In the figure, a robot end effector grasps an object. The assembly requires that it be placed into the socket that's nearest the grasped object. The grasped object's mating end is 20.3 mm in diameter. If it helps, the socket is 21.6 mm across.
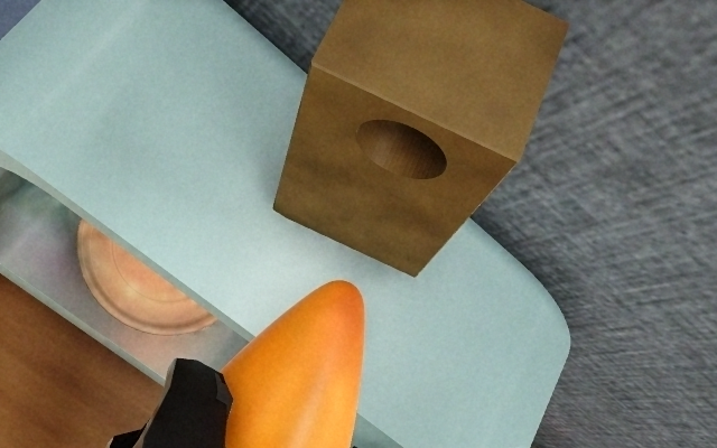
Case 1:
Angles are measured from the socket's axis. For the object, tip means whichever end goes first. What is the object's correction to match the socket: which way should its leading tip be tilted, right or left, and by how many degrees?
Left, 4 degrees
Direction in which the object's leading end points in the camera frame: [0.44, -0.80, 0.41]
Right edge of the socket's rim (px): (445, 170)
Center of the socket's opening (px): (400, 150)
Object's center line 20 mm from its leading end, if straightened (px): (310, 374)
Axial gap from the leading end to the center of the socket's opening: 3.5 cm
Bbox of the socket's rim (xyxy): [355, 119, 446, 179]
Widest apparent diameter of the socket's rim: 97 px
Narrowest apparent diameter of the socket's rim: 49 px
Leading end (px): (350, 283)
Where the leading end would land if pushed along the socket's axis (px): (409, 147)

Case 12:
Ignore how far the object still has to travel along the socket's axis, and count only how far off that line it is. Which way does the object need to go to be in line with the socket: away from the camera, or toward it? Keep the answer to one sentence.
It needs to go away from the camera.

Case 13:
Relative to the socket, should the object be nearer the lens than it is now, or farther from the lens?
Farther

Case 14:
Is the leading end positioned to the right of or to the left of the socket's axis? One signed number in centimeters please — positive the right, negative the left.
+0.2
